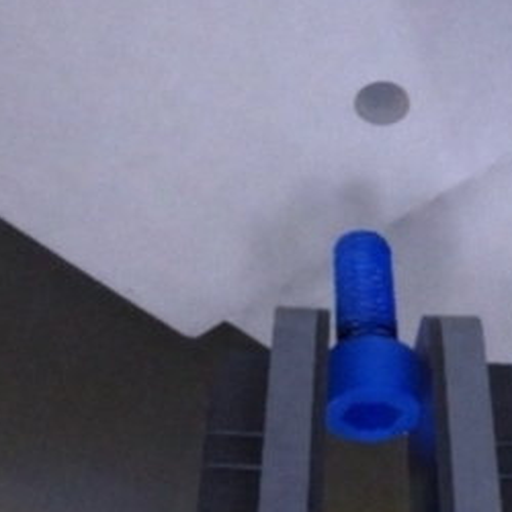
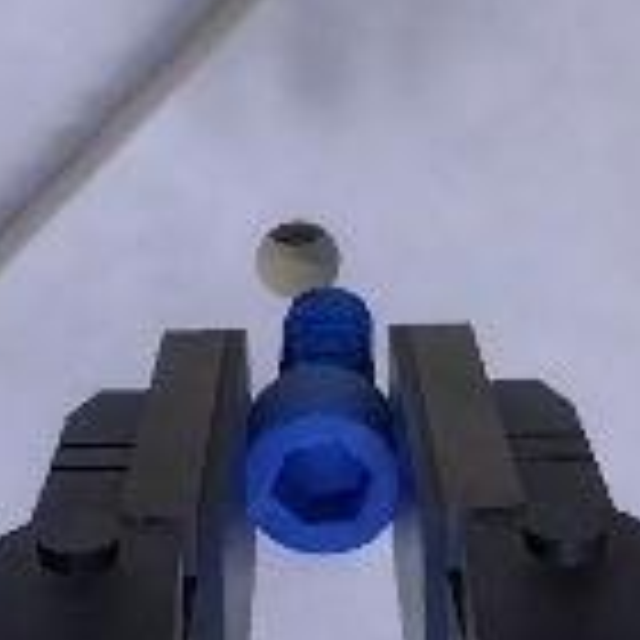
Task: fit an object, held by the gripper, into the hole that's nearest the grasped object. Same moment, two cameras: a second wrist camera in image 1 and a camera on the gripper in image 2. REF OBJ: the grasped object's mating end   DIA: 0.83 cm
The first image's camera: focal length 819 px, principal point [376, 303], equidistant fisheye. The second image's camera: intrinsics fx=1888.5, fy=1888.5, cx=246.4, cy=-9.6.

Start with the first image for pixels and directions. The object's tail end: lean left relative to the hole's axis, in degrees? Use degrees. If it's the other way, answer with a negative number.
-4
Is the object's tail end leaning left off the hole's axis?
No
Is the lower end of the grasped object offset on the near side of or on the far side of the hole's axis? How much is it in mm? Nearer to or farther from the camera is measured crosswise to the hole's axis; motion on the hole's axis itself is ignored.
Far side, 5.8 mm
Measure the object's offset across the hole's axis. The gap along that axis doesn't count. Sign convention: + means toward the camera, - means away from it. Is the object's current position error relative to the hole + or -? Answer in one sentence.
The error is -.
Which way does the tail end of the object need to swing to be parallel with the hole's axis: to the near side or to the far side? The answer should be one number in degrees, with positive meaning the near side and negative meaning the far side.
1
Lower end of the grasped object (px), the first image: [362, 249]
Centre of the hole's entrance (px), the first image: [382, 104]
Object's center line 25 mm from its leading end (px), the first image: [371, 394]
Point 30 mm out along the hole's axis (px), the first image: [382, 234]
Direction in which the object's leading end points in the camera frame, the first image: [-0.06, -0.78, 0.62]
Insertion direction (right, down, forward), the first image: [0.00, -0.77, 0.64]
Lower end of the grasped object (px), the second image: [328, 324]
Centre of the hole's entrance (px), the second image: [297, 261]
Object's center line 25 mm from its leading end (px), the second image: [320, 464]
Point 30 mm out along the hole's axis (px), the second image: [305, 397]
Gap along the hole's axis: 27.5 mm
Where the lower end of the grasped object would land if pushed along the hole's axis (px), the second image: [318, 208]
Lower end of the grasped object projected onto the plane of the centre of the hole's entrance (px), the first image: [364, 131]
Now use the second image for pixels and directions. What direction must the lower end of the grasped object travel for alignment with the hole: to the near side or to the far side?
Far side
